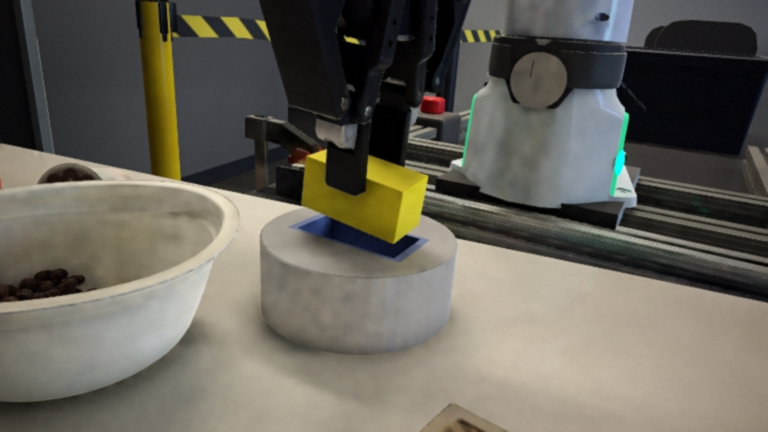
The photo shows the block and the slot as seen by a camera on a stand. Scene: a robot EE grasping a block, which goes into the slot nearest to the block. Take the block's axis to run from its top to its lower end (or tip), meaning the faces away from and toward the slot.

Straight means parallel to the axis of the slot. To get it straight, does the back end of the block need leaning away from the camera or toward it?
Away from the camera
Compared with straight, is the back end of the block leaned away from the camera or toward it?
Toward the camera
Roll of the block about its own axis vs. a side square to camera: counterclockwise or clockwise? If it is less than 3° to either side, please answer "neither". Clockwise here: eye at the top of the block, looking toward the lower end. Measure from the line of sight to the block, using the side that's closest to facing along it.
clockwise
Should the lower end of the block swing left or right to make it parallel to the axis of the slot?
right
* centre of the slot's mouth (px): [359, 233]
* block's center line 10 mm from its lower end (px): [362, 199]
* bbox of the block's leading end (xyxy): [300, 191, 421, 244]
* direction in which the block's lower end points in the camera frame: [-0.12, 0.90, 0.43]
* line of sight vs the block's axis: 65°
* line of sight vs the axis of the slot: 68°
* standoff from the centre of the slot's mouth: 10 mm
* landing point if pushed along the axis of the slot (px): [359, 233]
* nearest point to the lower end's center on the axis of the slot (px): [360, 215]
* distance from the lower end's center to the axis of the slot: 0 mm
